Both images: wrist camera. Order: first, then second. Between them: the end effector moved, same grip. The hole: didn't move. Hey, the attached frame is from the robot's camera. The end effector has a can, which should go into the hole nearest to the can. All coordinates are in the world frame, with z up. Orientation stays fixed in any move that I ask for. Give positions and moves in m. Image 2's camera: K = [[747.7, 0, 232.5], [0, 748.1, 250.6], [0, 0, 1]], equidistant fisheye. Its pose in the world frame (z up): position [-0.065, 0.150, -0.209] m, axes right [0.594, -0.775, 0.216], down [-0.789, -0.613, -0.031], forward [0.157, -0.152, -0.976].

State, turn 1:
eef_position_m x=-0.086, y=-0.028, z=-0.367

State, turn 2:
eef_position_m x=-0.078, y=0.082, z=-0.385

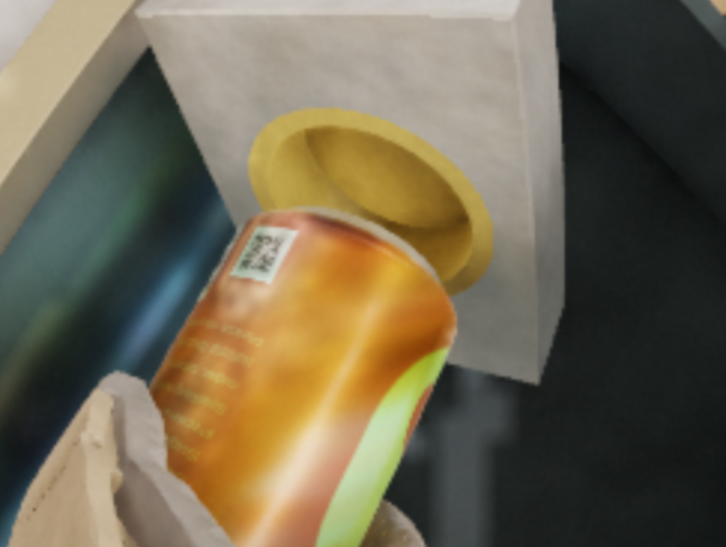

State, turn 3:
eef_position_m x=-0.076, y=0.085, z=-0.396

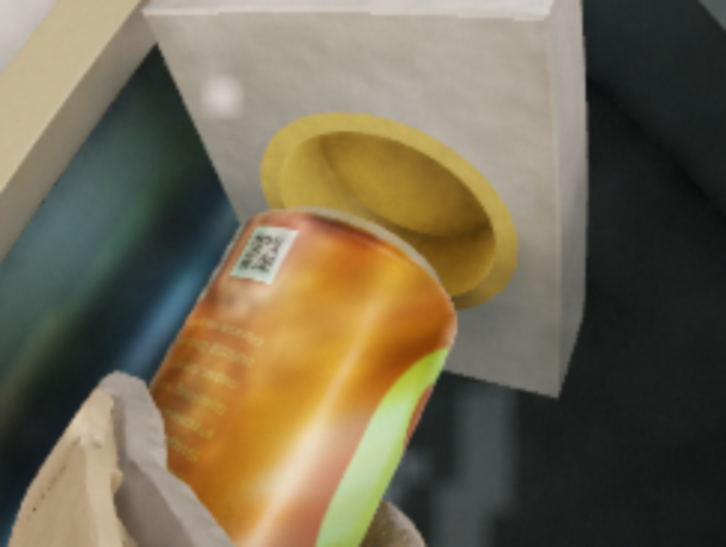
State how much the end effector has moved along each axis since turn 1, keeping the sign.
x=0.010, y=0.113, z=-0.029
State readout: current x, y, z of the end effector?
x=-0.076, y=0.085, z=-0.396
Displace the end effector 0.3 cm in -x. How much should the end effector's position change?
x=-0.003, y=0.000, z=0.000
